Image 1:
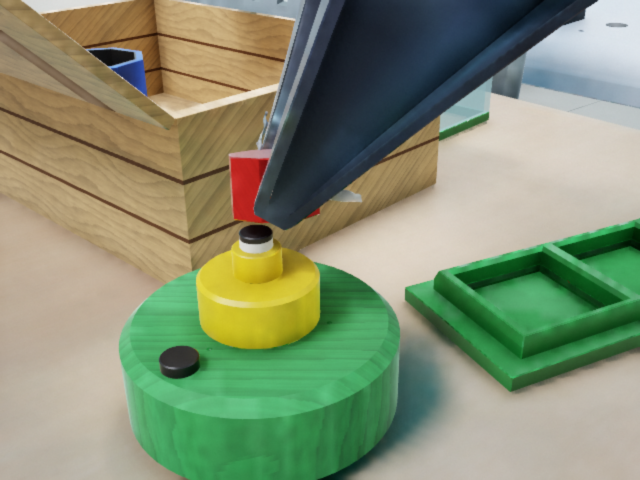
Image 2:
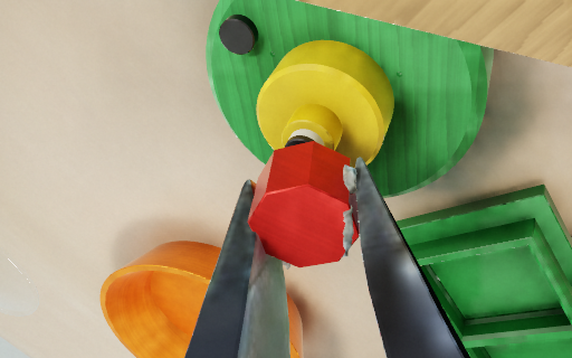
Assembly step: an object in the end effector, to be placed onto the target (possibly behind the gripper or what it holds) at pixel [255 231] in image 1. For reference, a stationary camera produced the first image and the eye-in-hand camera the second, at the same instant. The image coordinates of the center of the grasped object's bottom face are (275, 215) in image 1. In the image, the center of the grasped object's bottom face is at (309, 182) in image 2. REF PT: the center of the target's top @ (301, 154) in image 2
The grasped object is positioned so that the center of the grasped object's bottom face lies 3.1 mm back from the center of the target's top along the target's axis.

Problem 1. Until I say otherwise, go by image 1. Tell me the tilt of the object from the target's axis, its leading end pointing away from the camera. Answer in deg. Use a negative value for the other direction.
-14
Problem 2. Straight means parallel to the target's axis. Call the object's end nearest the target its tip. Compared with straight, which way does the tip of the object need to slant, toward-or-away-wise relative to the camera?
Away from the camera
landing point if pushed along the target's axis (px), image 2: (313, 173)
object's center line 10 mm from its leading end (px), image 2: (305, 213)
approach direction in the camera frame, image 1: [0.01, 0.89, 0.45]
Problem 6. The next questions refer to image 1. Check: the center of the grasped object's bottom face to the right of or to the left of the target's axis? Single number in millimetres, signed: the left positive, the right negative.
-4.8
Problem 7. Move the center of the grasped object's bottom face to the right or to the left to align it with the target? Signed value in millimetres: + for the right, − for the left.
-4.8
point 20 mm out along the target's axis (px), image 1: (251, 150)
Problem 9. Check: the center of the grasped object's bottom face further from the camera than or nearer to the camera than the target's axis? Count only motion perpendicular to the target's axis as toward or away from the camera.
further
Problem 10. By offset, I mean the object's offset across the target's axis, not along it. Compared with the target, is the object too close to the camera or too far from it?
Too far
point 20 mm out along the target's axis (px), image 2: (267, 218)
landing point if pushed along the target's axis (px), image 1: (275, 227)
